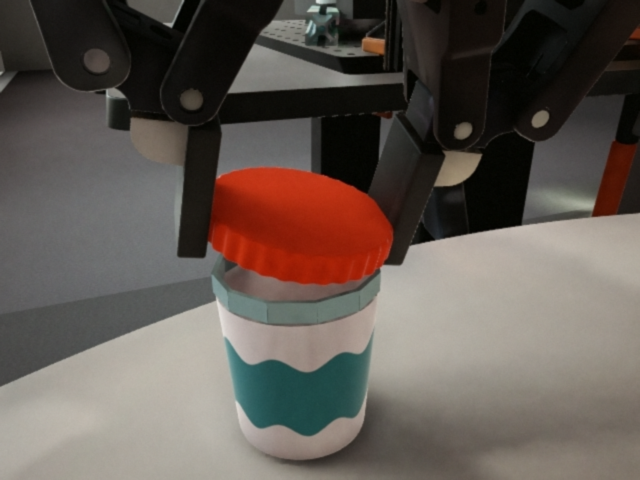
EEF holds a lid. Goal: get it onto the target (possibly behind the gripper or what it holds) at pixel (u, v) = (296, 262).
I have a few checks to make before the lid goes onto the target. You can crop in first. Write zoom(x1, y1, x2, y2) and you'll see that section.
zoom(110, 90, 430, 410)
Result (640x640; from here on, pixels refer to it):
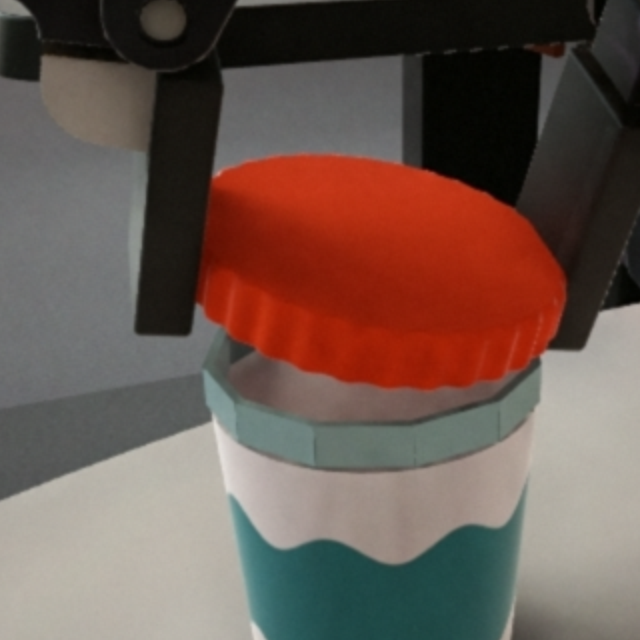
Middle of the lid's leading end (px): [369, 283]
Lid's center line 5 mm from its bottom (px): [376, 250]
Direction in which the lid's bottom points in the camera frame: [-0.20, 0.86, 0.48]
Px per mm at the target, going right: 7.4
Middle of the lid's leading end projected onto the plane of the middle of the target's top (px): [371, 334]
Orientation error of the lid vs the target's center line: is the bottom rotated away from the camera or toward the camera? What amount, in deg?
Away, 7 degrees
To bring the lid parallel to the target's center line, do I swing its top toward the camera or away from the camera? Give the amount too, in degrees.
Away, 7 degrees
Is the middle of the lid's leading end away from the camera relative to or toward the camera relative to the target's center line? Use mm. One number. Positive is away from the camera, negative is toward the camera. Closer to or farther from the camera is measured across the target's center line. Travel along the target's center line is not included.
3.6
